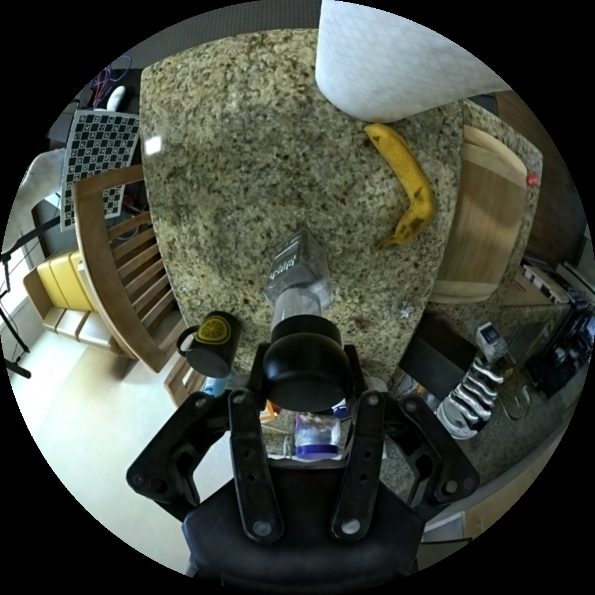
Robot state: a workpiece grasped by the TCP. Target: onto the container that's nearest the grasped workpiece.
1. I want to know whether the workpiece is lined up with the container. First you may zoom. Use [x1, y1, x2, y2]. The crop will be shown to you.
[170, 220, 380, 430]
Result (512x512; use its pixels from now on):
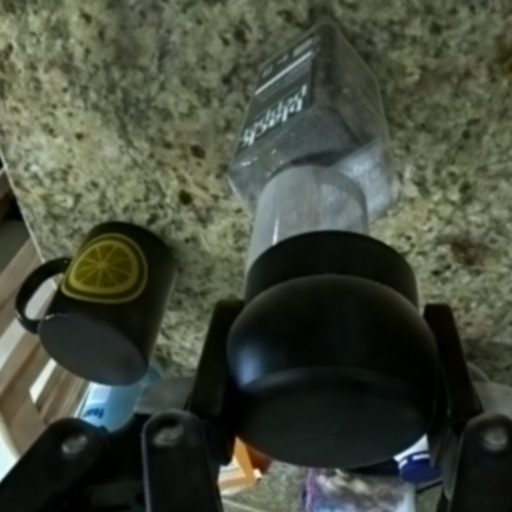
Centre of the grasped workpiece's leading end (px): (330, 295)
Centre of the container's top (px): (308, 290)
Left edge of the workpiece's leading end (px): (245, 292)
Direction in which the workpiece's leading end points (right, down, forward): [0.04, -0.57, 0.82]
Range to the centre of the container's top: 16.2 cm
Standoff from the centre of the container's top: 15.5 mm
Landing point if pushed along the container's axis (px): (331, 257)

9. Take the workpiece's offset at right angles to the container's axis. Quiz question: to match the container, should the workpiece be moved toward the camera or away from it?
Away from it

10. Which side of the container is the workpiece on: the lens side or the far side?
the lens side

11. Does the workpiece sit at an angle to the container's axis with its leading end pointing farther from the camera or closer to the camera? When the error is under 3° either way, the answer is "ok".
ok

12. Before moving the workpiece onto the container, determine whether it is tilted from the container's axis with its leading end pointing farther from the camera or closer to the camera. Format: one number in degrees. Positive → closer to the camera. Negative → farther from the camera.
-1
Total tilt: 1°
